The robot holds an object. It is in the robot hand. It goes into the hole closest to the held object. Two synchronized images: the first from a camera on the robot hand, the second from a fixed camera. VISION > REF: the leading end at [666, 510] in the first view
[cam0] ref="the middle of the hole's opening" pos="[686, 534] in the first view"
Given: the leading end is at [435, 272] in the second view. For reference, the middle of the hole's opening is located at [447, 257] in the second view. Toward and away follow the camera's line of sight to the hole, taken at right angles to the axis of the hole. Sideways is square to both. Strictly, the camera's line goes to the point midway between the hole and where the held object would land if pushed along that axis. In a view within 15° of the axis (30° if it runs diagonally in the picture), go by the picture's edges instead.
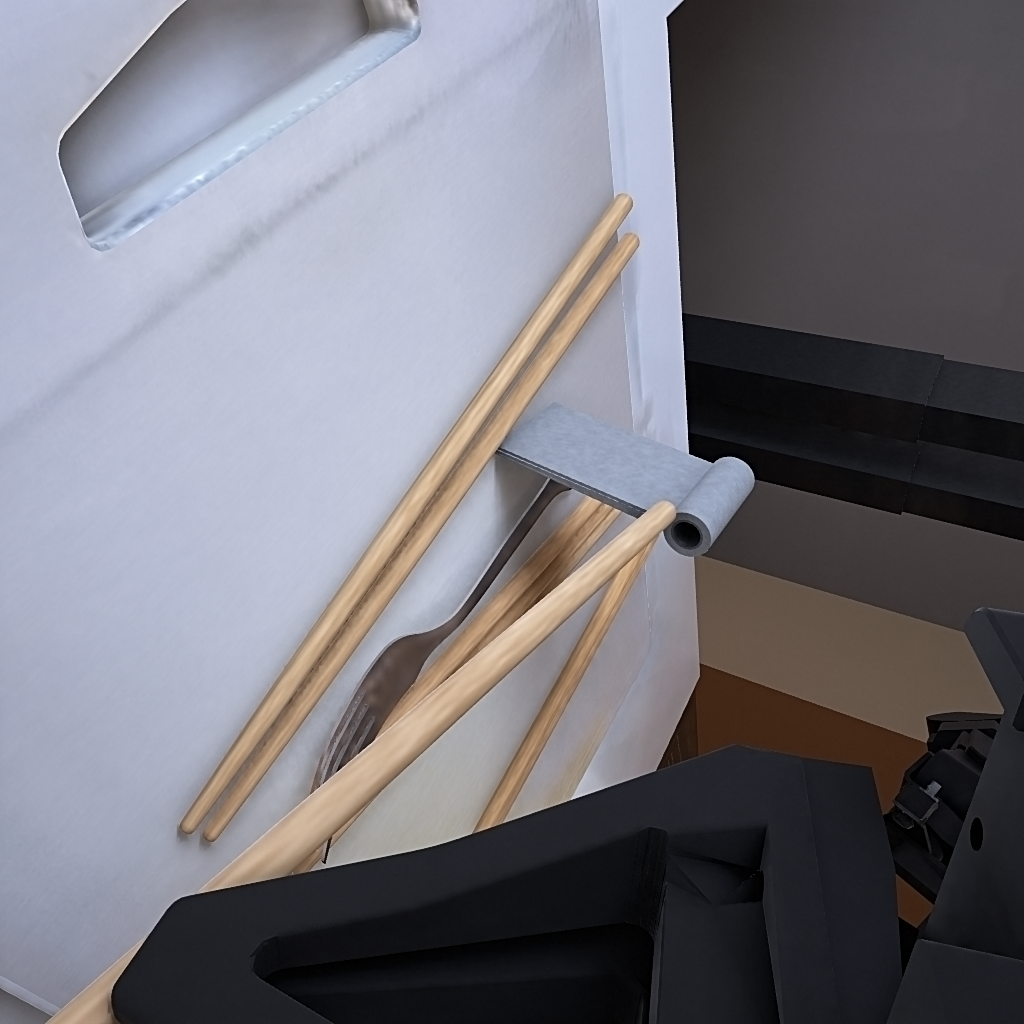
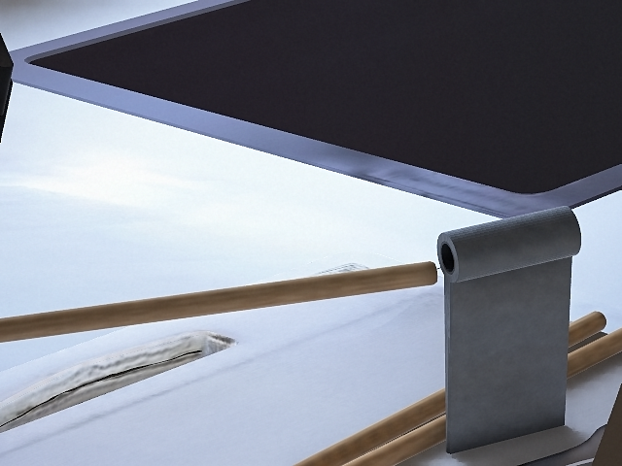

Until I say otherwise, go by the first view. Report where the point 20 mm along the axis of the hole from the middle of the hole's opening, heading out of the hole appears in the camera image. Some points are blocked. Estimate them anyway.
[659, 569]
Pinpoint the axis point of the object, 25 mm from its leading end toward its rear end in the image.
[633, 539]
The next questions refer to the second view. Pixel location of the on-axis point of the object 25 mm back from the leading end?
[351, 283]
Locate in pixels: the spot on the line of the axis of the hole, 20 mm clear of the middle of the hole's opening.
[383, 272]
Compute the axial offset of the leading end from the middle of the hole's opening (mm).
1.2
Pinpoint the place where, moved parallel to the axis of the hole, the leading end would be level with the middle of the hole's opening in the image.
[439, 271]
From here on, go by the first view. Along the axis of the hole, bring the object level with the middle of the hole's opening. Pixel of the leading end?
[667, 509]
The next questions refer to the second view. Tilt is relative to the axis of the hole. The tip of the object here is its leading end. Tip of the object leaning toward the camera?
Yes
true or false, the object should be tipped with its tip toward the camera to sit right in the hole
false
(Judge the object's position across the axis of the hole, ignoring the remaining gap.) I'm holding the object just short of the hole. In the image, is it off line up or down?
down
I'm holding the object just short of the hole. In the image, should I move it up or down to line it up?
up
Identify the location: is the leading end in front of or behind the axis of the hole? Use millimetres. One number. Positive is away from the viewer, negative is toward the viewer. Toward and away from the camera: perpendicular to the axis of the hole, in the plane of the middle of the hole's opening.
8.7
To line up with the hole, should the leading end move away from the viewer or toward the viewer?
Toward
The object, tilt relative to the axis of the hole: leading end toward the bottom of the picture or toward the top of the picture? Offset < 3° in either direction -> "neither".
Down
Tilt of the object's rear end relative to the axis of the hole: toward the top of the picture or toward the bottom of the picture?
Up
